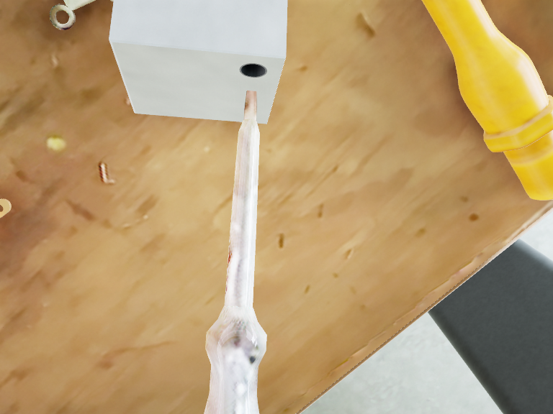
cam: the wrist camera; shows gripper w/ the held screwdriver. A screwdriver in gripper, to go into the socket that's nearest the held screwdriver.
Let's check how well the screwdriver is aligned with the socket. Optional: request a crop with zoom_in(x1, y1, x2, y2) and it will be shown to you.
zoom_in(200, 10, 420, 230)
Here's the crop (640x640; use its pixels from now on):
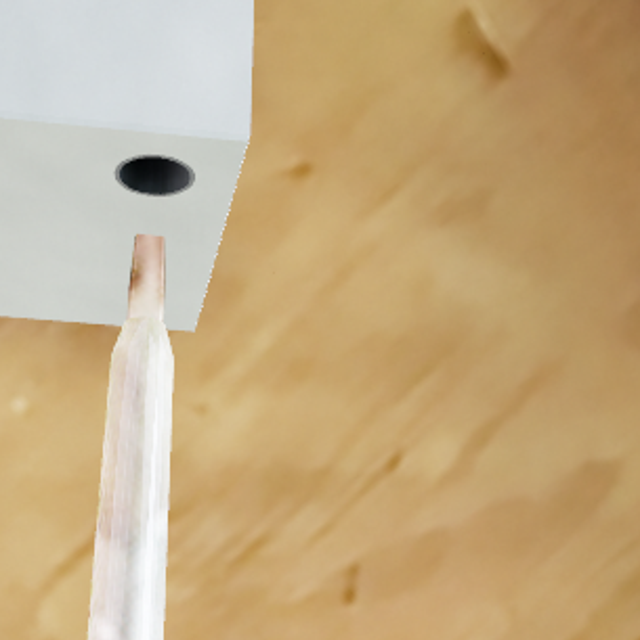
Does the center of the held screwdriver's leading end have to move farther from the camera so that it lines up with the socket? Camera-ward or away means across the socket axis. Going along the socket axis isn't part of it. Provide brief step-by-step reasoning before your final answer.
Leading end at (150, 236), socket at (154, 176)
Gap along the axis ≈ 9.0 mm
Pushed straight in, it lands at (154, 145)
Its miss has a component of 31.0 px closer to the camera
Scale that way ≈ 5.62 px/mm
Offset = 31.0 / 5.62 = 5.5 mm
Answer: Yes
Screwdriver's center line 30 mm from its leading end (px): (129, 564)
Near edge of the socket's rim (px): (155, 157)
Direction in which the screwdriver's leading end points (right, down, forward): [0.04, -0.97, 0.24]
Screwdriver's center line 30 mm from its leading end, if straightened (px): (135, 565)
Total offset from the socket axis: 5.5 mm
